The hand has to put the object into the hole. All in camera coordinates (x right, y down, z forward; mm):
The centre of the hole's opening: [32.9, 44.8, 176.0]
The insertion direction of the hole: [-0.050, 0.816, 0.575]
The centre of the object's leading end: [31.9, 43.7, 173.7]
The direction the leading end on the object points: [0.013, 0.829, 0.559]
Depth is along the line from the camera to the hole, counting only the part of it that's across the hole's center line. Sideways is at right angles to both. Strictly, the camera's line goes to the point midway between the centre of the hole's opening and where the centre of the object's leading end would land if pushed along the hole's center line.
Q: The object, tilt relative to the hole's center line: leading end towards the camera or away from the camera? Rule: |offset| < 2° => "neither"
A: neither
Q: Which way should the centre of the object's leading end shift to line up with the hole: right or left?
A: Right
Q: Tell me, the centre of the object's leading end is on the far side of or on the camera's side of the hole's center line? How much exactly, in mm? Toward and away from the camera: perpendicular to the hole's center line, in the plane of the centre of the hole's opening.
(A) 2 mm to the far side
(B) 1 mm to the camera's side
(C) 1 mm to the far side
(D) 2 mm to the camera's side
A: D
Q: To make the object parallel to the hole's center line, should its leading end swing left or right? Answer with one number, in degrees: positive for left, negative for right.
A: 4
